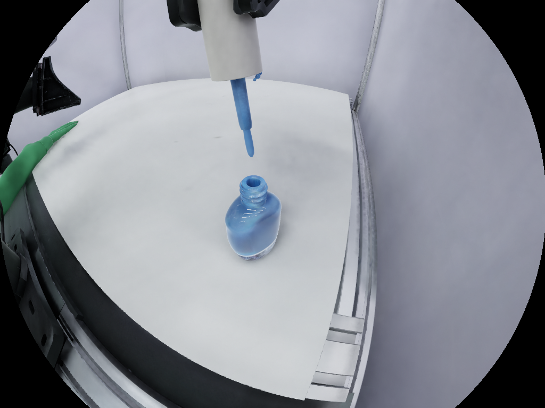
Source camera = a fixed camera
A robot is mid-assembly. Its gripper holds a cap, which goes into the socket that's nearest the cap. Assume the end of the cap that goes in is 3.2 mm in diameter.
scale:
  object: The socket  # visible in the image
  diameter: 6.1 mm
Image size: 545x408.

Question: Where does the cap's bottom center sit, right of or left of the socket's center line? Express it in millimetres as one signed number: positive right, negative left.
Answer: -0.7
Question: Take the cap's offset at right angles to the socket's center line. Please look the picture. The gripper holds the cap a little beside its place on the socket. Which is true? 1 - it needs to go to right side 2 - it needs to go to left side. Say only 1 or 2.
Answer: 1
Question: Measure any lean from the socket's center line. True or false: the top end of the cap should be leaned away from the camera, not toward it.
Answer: True
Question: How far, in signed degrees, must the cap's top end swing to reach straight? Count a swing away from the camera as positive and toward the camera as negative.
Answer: +4°
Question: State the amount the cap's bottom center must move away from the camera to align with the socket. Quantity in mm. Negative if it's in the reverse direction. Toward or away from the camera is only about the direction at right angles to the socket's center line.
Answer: -3.2
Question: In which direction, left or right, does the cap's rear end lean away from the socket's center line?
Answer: Left
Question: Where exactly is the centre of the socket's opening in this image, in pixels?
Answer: x=253, y=182
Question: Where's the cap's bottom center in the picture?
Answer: x=251, y=156
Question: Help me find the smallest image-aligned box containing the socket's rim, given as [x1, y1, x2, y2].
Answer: [246, 177, 260, 186]
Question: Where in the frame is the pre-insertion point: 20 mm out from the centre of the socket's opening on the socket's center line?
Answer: x=253, y=141
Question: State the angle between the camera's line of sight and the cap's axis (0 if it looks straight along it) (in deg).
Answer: 54
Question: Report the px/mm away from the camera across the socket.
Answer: 1.4
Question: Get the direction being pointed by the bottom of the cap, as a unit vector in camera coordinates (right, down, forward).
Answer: [0.08, 0.63, 0.78]
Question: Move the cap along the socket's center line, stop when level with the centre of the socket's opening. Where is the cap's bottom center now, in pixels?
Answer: x=251, y=177
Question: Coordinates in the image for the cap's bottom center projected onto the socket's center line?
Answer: x=253, y=160
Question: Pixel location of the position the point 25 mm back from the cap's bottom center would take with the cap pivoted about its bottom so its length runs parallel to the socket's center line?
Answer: x=251, y=97
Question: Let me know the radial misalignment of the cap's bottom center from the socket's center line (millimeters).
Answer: 3.3
